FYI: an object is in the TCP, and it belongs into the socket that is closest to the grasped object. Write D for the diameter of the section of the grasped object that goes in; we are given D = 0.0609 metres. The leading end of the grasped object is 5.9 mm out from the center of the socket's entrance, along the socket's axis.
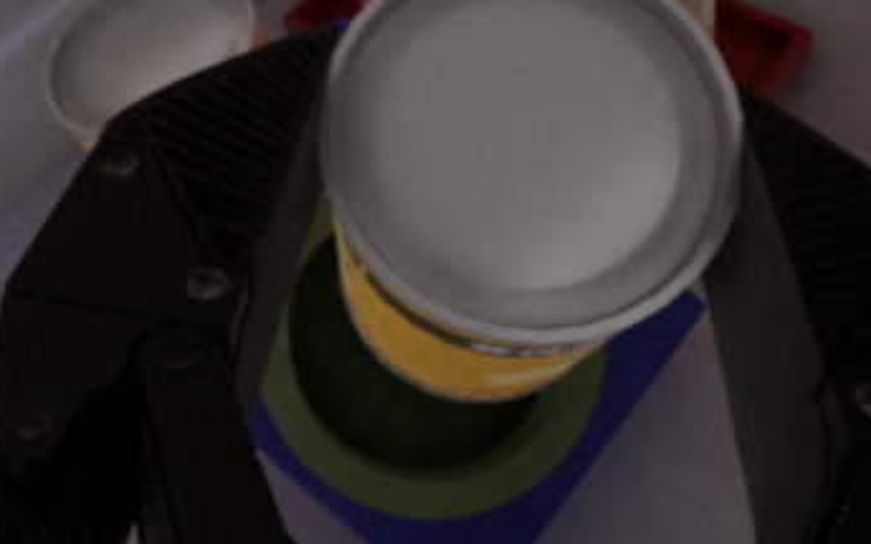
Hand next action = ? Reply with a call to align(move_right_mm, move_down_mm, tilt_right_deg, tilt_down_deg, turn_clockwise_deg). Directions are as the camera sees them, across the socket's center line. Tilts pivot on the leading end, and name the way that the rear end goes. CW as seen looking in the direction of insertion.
align(-10.0, 15.2, 3, 9, 0)

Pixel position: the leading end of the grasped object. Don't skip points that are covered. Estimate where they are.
(475, 261)

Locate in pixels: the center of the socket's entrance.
(429, 330)

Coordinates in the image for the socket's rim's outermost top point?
(427, 187)

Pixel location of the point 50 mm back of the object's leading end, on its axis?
(498, 203)

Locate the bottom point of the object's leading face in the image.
(481, 403)

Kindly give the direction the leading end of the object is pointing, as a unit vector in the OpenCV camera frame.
[0.02, 0.36, 0.93]

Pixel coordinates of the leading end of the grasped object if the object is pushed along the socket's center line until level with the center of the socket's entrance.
(472, 262)
